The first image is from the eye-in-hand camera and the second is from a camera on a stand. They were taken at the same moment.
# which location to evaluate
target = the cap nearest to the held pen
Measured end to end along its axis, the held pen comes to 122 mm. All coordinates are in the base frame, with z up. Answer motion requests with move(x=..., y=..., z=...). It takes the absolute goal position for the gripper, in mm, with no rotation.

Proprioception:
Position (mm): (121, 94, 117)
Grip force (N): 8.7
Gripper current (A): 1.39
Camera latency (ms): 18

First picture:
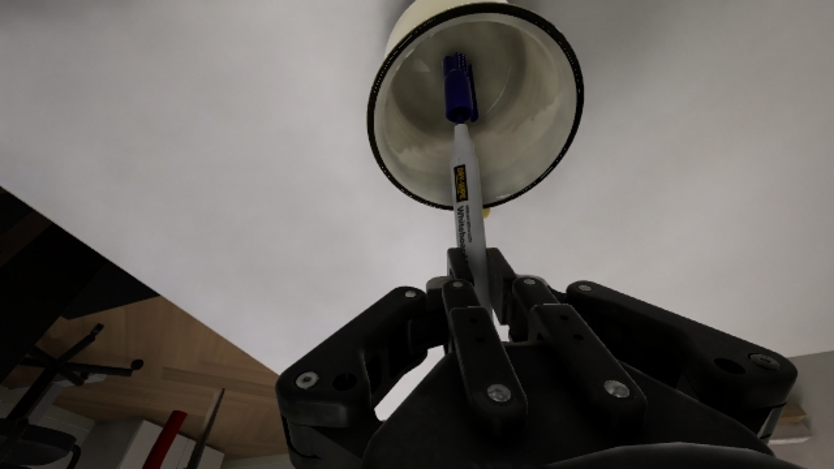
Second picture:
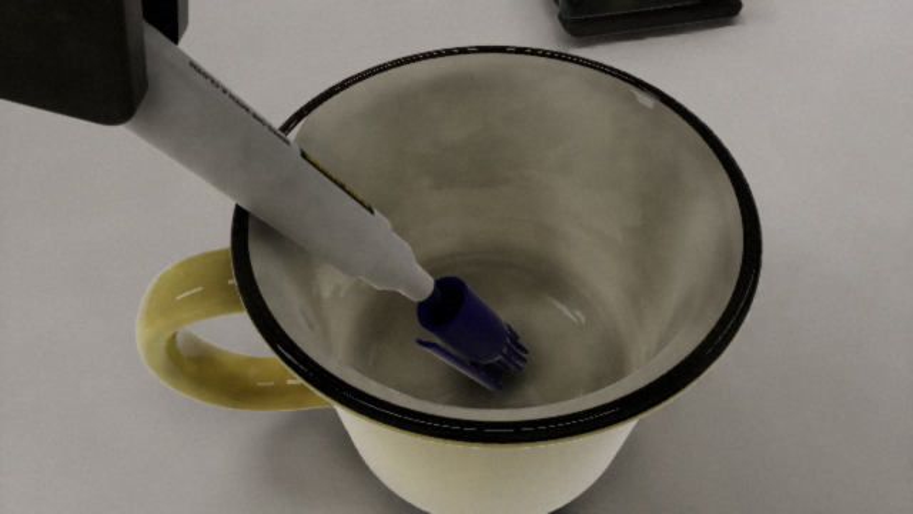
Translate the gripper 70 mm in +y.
move(x=121, y=164, z=117)

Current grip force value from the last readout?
8.7 N
